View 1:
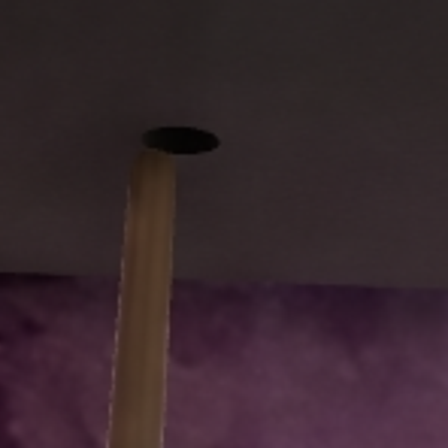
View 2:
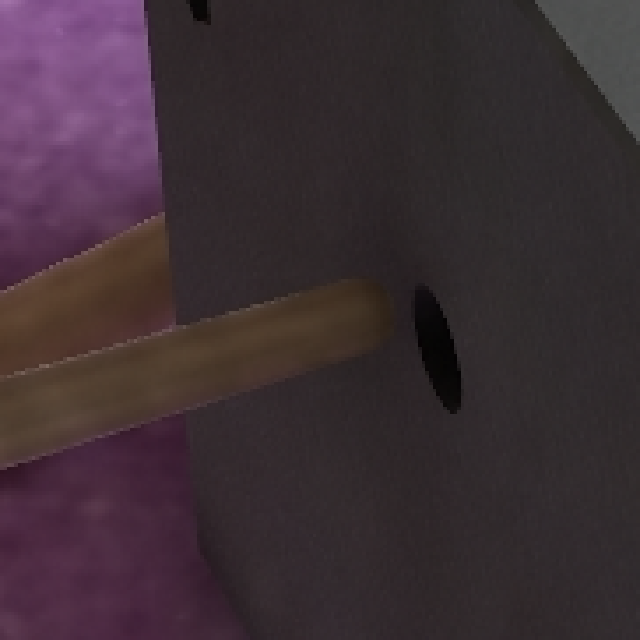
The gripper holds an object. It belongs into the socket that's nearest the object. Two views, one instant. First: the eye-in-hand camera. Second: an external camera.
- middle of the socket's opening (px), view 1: (179,140)
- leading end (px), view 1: (154,152)
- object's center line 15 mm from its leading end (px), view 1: (143,316)
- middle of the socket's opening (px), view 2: (437,349)
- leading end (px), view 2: (389,306)
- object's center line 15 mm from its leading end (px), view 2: (129,384)
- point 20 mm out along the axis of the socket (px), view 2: (87,447)
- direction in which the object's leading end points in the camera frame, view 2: [0.94, -0.28, 0.20]
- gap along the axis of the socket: 1.9 mm
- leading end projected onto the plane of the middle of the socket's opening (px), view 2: (422,297)
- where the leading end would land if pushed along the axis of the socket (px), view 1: (155,132)
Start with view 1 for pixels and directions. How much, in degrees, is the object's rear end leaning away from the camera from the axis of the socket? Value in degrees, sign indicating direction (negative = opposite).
0.4
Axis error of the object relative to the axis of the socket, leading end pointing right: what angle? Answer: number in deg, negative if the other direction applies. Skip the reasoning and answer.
-1.2
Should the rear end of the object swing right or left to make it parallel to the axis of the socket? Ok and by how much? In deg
left, 1.2°
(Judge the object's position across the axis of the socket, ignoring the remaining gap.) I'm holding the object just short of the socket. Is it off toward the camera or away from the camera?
It's off toward the camera.
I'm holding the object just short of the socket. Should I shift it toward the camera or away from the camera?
I should shift it away from the camera.
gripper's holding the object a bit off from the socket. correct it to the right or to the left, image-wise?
to the right
